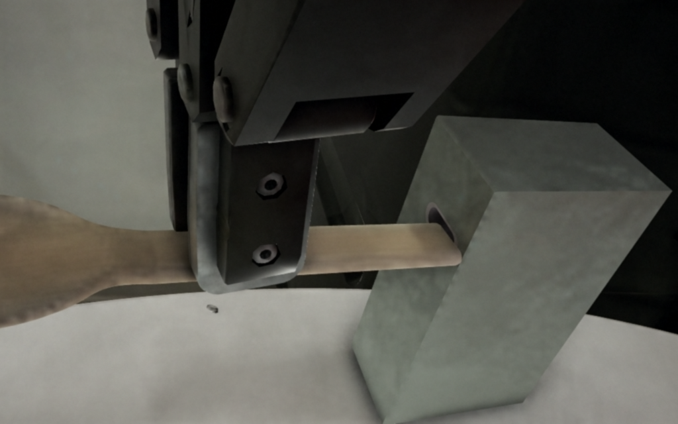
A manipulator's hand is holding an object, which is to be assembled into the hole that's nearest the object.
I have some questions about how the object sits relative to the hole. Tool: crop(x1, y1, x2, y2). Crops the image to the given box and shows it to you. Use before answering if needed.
crop(220, 90, 520, 390)
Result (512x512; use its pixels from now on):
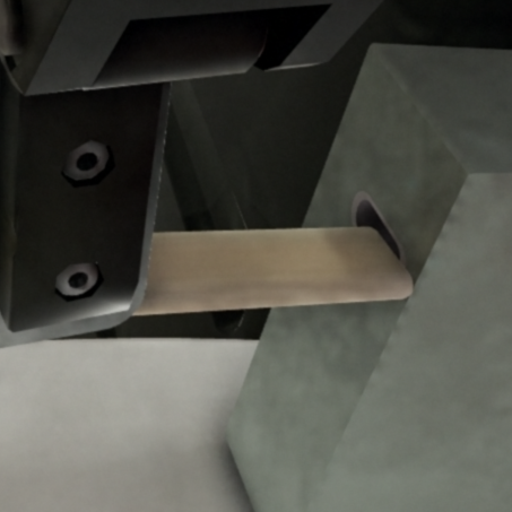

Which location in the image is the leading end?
(390, 261)

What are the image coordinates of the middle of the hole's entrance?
(377, 237)

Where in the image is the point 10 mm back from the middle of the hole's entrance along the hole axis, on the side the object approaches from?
(320, 239)

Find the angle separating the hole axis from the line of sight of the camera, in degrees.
59°

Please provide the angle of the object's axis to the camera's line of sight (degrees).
50°

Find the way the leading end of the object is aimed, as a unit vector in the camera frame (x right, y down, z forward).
[0.86, 0.00, 0.50]

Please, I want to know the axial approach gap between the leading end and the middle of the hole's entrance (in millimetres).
1.1 mm

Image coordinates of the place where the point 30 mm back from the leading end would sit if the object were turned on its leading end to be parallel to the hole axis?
(205, 269)

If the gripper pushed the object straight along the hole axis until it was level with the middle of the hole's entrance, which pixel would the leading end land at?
(396, 261)

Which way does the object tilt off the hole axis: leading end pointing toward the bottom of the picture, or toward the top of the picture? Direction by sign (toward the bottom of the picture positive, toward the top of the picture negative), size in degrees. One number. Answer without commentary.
0

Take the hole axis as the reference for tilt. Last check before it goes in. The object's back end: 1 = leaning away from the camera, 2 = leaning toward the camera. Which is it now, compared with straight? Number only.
2

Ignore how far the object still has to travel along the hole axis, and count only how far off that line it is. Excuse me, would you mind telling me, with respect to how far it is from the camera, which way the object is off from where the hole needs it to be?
Too near the camera
